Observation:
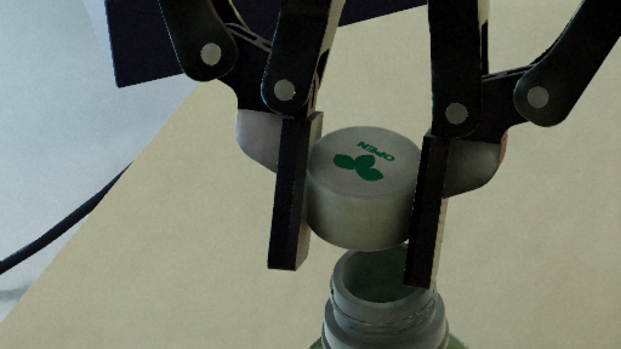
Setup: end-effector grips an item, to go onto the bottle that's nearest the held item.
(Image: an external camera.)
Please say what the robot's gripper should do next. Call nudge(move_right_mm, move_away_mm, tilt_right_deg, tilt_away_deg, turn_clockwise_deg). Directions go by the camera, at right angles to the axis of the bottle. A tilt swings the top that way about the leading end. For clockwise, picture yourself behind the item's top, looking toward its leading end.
nudge(4.0, -4.7, -4, -2, 0)
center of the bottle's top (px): (382, 273)
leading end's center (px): (363, 214)
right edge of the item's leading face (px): (423, 214)
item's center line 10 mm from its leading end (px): (365, 183)
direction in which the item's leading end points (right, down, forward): [-0.02, 0.78, 0.63]
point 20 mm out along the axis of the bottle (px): (379, 214)
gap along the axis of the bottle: 15.9 mm
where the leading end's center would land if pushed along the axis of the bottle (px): (366, 261)
